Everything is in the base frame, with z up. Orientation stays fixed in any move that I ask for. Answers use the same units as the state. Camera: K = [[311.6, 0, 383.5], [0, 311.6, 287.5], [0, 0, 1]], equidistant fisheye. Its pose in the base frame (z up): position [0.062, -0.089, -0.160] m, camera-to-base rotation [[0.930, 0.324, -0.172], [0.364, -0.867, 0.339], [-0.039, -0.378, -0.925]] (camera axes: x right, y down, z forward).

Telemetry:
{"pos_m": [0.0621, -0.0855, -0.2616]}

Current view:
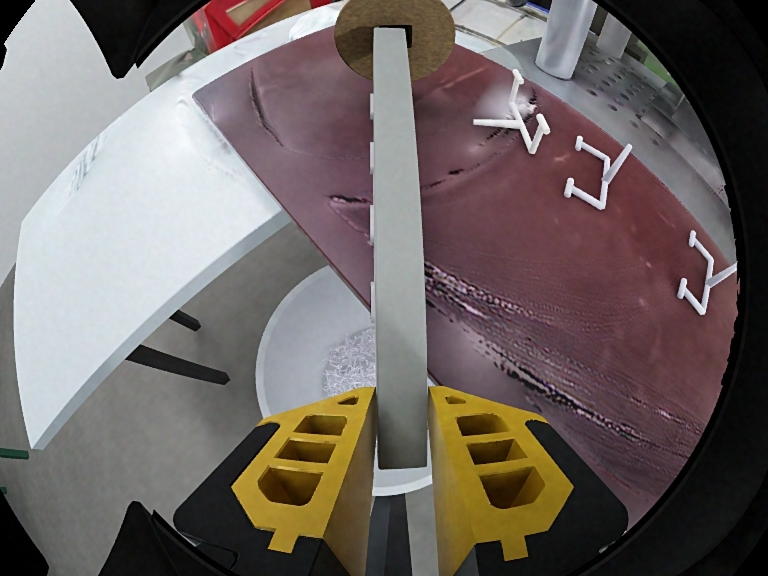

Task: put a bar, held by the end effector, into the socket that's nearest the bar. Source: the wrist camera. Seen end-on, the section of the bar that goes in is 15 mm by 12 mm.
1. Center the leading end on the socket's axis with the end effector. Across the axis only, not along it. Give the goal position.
[0.0653, -0.0842, -0.2650]
